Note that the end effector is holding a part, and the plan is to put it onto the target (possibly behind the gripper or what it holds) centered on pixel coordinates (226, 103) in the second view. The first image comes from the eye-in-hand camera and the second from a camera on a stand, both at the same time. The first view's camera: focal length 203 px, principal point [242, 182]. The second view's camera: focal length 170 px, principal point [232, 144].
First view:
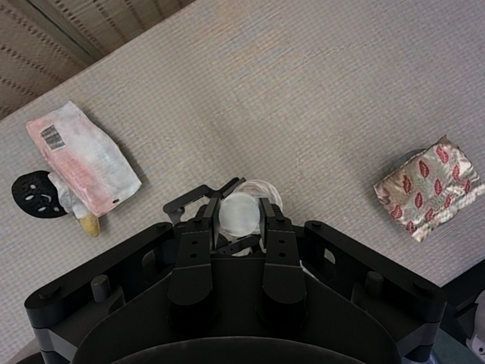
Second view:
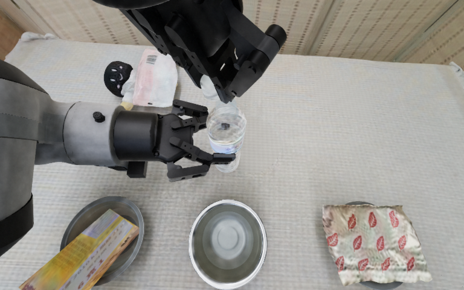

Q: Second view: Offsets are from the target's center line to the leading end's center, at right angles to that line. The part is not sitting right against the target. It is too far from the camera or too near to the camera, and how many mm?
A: Too far from the camera, by 12.1 mm.

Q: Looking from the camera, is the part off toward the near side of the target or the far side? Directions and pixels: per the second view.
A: Far side

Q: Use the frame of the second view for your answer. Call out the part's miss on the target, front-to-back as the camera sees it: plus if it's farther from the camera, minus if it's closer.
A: +12.1 mm

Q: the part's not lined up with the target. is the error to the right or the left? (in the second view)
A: to the left

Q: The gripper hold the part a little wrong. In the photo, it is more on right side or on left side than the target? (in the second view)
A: Left side
